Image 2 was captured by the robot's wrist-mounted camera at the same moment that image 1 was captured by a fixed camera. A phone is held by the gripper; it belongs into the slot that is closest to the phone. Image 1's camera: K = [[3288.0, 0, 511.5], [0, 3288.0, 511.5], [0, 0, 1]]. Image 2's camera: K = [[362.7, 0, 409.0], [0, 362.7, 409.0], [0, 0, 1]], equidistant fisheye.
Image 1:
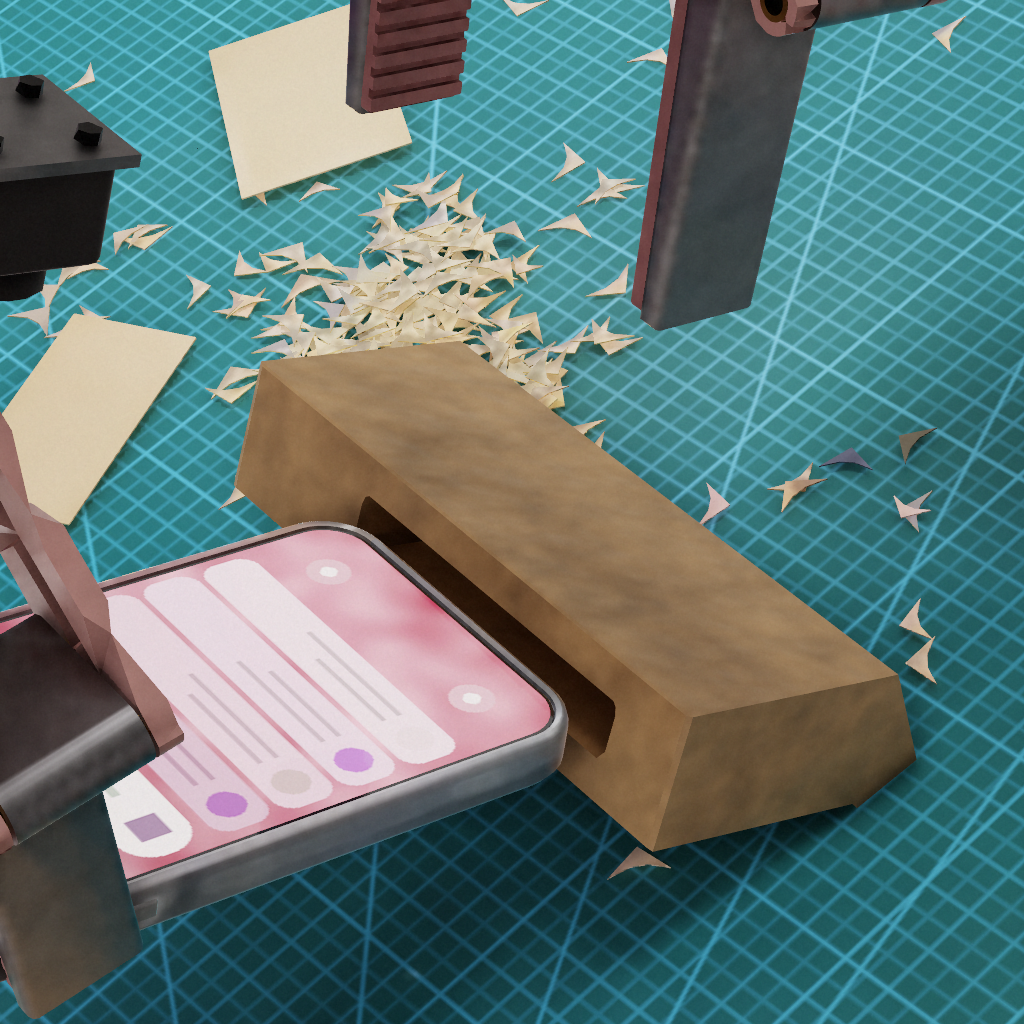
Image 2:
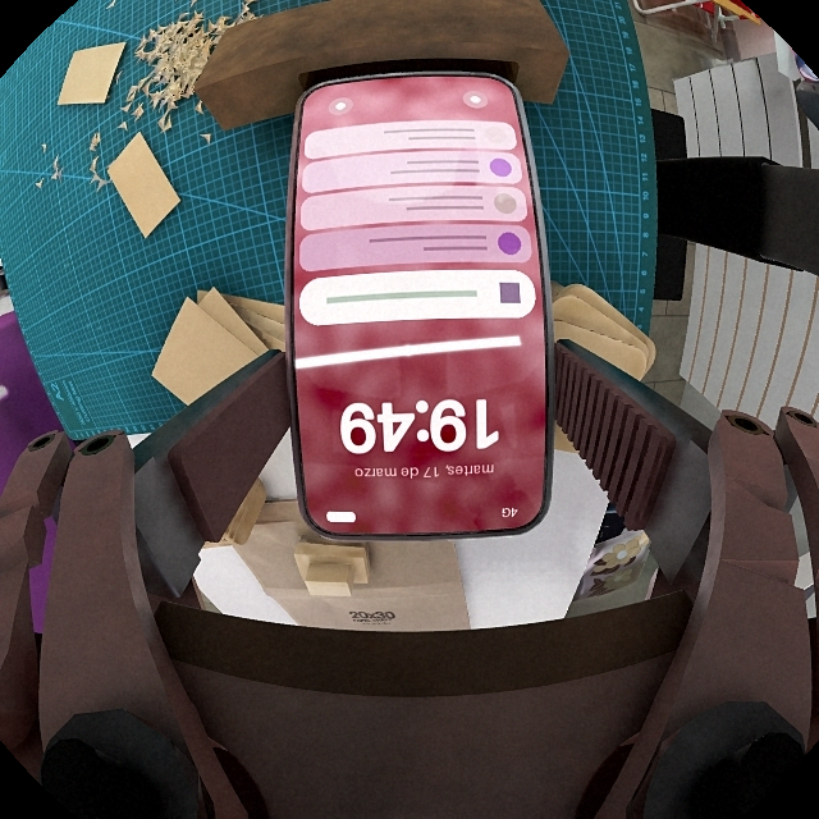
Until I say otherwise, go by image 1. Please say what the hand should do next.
Tilt the phone's tail end 6.9 degrees toward the top of the picture and 4.4 degrees toward the viewer, pivoting on its leading end. Shift the phone 1.5 mm toward the top of the picture and 1.6 mm toward the viewer. Then slide it straight in.
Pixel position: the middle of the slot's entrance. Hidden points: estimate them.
(478, 622)
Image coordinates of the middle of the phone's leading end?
(463, 633)
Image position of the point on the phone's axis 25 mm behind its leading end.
(347, 671)
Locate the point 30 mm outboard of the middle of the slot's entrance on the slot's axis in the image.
(342, 646)
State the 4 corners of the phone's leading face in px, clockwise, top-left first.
(365, 521), (576, 702), (567, 752), (359, 569)
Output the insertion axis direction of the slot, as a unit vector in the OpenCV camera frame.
[0.77, -0.11, 0.63]
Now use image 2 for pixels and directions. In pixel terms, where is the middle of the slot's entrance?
(408, 71)
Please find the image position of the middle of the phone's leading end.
(407, 79)
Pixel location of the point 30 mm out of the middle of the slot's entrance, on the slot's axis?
(409, 124)
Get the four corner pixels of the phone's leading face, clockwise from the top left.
(314, 80), (500, 71), (495, 90), (321, 98)
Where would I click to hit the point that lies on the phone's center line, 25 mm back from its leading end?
(410, 130)
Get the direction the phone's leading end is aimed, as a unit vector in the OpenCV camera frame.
[-0.04, -0.99, -0.12]
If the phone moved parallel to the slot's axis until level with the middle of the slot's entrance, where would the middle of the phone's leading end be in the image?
(407, 75)
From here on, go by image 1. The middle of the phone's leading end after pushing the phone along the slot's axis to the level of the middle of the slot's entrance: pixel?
(475, 631)
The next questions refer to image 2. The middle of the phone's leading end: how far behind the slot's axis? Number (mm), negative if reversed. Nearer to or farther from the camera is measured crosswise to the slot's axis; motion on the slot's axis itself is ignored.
2.1
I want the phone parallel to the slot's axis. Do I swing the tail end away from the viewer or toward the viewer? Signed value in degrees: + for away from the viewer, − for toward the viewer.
-8.1
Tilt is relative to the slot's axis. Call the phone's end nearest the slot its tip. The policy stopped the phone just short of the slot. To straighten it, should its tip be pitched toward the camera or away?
Its tip should be pitched away from the camera.
